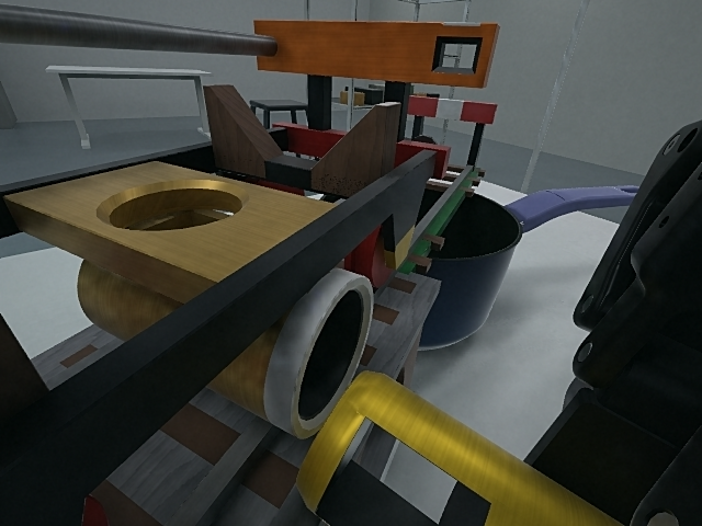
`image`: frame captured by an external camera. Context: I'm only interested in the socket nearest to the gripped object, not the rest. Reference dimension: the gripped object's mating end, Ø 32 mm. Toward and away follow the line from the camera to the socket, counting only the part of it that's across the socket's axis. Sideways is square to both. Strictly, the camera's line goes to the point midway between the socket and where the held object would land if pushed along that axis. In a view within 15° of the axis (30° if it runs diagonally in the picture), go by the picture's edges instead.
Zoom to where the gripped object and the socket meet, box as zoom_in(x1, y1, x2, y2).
zoom_in(180, 186, 520, 526)
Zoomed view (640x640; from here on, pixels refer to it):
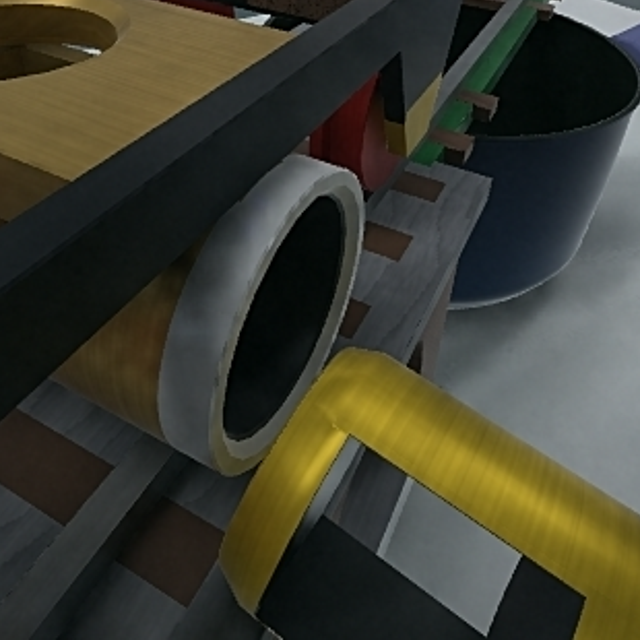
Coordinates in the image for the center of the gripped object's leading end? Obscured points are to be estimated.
(289,448)
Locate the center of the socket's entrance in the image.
(300,315)
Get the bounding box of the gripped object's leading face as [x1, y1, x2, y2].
[213, 342, 352, 567]
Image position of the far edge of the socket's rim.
(326,338)
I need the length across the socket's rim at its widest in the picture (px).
279
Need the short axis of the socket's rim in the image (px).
81
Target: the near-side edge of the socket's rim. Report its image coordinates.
(261,282)
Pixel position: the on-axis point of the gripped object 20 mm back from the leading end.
(433,552)
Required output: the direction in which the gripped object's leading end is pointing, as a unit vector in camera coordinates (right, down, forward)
[-0.84, -0.45, 0.31]
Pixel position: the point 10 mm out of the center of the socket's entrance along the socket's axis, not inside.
(369,346)
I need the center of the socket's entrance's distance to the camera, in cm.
8.6 cm
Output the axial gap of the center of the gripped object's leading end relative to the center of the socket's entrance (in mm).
5.1
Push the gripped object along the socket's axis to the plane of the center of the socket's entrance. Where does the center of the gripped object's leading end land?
(255,430)
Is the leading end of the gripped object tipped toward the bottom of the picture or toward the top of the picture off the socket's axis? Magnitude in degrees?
8° up
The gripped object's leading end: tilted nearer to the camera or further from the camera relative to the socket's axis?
Nearer
